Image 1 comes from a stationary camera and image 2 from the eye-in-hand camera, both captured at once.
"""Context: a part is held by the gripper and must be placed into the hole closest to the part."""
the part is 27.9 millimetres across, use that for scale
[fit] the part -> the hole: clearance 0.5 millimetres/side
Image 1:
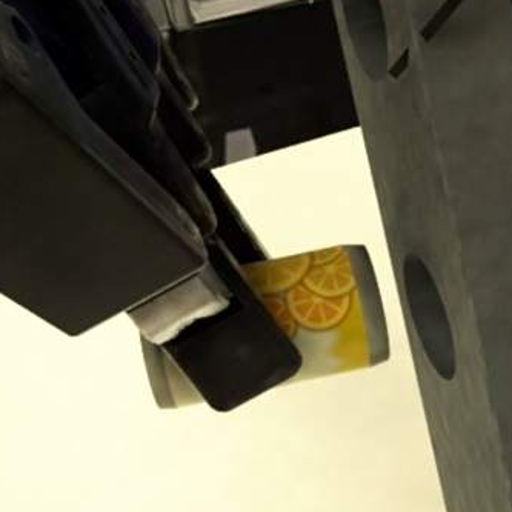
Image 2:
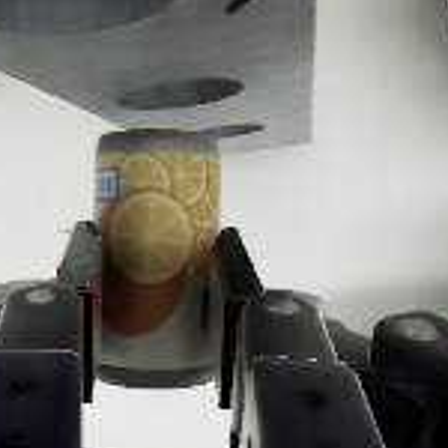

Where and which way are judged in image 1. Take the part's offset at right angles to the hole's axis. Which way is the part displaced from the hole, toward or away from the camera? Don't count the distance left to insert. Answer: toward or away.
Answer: away

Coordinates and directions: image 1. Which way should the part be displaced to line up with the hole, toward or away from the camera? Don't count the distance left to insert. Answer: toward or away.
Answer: toward

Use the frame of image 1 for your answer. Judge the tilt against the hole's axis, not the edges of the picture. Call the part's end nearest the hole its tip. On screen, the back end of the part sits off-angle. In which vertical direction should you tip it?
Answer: Down

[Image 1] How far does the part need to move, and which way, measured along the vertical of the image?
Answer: 6.2 mm toward the bottom

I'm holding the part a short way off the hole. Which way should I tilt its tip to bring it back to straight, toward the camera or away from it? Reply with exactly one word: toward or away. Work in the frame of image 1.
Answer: away

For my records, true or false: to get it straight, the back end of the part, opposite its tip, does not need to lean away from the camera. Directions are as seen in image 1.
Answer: True

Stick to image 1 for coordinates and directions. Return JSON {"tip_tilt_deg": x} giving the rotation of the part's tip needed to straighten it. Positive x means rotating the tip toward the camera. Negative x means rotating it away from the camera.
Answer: {"tip_tilt_deg": -6}
